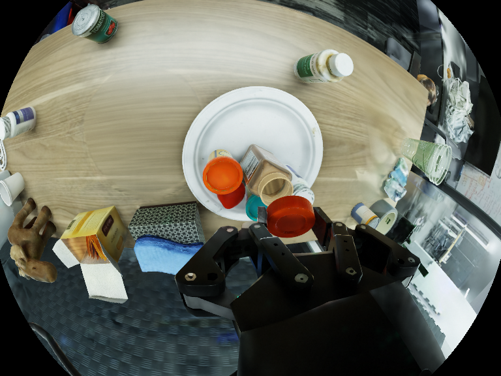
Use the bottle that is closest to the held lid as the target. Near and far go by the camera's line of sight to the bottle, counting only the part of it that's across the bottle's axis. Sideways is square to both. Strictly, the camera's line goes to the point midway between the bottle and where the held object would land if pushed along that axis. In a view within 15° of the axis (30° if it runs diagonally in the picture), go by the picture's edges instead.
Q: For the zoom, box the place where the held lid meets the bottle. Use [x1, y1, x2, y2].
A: [210, 160, 320, 270]
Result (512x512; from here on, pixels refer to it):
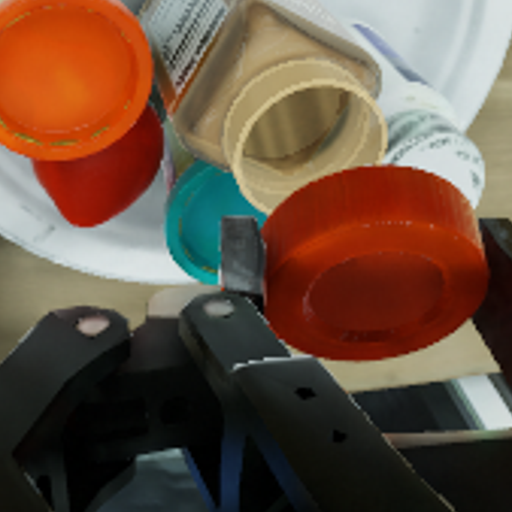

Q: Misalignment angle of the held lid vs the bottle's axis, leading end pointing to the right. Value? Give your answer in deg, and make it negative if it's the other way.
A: 17
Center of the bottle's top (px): x=312, y=152
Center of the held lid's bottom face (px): x=367, y=244
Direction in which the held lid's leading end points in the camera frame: [0.01, -0.65, 0.76]
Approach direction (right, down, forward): [-0.20, -0.47, 0.86]
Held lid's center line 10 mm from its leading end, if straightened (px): x=387, y=274
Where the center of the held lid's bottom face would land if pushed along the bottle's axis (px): x=314, y=160
